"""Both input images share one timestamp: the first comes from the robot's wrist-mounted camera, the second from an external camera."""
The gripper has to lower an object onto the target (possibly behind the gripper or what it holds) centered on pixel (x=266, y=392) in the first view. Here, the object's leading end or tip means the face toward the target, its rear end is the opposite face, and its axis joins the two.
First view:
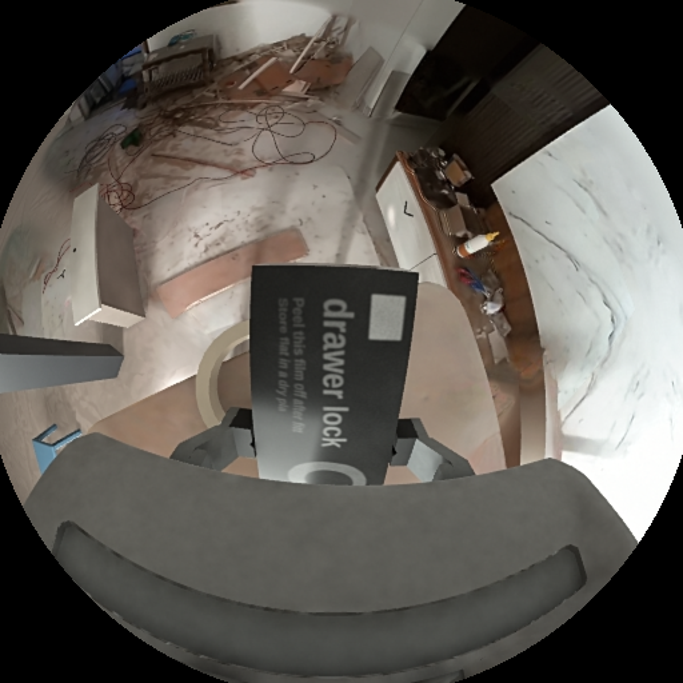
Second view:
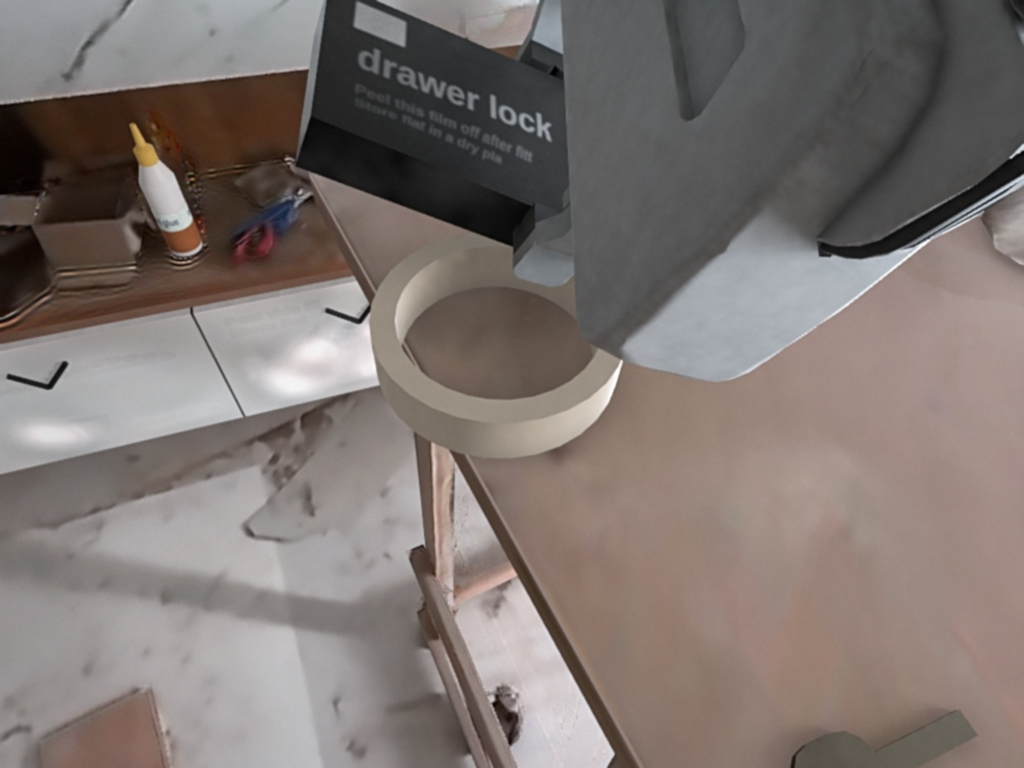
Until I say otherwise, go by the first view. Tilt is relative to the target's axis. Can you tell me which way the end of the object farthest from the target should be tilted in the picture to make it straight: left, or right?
Right
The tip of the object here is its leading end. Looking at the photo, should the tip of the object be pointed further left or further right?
It should be pointed further left.
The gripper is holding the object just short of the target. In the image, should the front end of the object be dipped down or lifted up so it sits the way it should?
down
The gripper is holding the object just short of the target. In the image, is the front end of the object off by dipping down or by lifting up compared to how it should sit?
up
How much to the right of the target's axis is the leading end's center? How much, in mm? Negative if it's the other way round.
28.0
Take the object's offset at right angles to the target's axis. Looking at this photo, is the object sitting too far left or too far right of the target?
It's sitting too far right.
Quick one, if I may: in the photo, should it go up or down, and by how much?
Up, 8.7 mm
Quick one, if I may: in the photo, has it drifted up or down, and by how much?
Down, 8.7 mm
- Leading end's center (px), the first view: [320, 419]
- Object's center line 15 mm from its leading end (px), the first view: [319, 440]
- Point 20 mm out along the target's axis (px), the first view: [264, 398]
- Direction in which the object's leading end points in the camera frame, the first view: [-0.03, -0.35, 0.94]
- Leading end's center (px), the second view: [523, 184]
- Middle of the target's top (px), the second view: [499, 315]
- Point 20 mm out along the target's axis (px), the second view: [502, 274]
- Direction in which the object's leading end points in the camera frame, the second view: [-0.46, 0.39, 0.79]
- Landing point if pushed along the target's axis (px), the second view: [517, 261]
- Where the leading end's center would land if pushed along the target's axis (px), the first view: [311, 405]
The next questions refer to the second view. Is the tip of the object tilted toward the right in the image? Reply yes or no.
no
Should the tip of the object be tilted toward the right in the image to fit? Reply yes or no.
yes
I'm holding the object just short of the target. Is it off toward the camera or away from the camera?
It's off away from the camera.
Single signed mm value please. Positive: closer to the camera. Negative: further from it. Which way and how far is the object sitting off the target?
-28.8
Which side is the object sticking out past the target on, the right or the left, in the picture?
right
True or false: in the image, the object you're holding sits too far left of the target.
False
